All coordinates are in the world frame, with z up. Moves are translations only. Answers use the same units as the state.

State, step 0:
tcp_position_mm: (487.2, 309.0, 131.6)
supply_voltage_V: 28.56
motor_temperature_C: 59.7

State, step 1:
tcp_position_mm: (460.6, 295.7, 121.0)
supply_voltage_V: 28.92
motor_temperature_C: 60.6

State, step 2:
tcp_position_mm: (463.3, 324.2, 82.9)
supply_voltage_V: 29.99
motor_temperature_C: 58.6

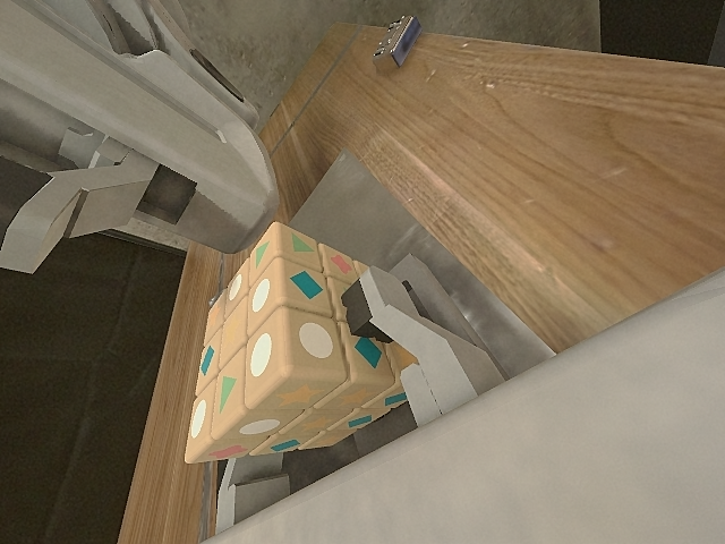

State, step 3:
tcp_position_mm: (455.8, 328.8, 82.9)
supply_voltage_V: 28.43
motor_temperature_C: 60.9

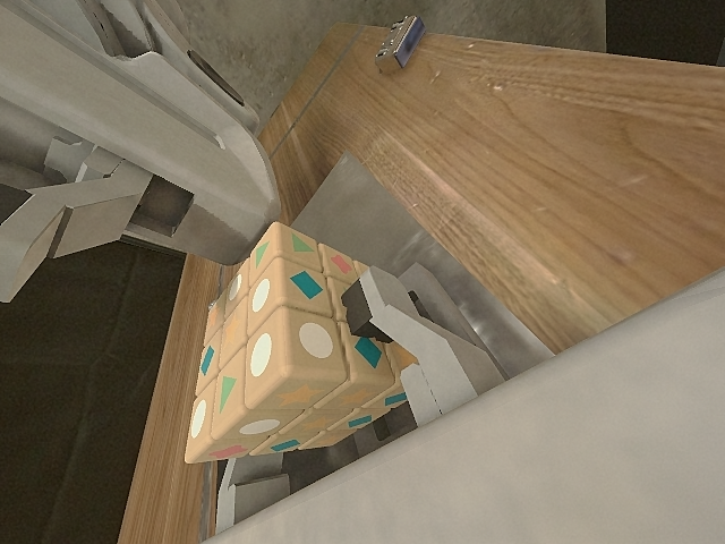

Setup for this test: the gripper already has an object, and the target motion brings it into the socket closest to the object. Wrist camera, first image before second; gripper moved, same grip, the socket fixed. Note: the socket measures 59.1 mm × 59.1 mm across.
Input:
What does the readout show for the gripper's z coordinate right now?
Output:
82.9 mm
